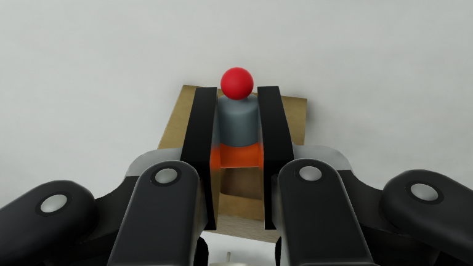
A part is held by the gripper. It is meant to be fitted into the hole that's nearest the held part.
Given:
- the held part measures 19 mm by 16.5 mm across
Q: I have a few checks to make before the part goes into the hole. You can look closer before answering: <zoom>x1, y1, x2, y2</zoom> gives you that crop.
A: <zoom>120, 10, 350, 240</zoom>
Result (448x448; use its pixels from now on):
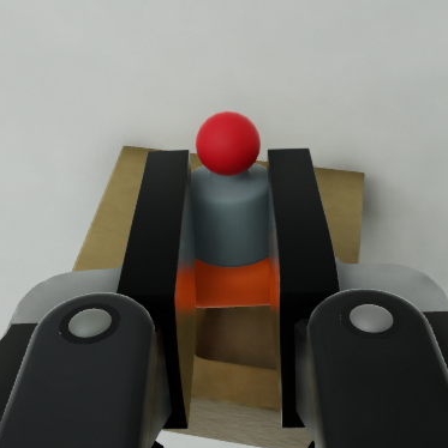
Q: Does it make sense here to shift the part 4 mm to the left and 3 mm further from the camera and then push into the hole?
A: Not yet. That move goes the wrong way. Swing the part's back end 18.6 deg nearer to the camera, pivoting on its leading end. Roll it 11.9 deg clockwise, as seen from its back end. Move the part 4 mm to the right and 3 mm further from the camera. Then slide it straight in.
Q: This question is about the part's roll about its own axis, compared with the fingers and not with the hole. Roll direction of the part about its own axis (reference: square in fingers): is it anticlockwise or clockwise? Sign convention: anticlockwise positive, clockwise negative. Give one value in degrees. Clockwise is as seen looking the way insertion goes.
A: +0.8
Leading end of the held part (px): [233, 279]
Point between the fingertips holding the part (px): [230, 210]
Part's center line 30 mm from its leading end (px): [226, 119]
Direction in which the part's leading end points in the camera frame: [0.04, 0.83, 0.55]
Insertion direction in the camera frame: [0.02, 0.61, 0.79]
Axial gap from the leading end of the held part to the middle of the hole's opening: 15 mm
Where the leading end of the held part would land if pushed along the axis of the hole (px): [234, 322]
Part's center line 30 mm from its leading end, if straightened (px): [230, 156]
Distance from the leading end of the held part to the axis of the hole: 5 mm
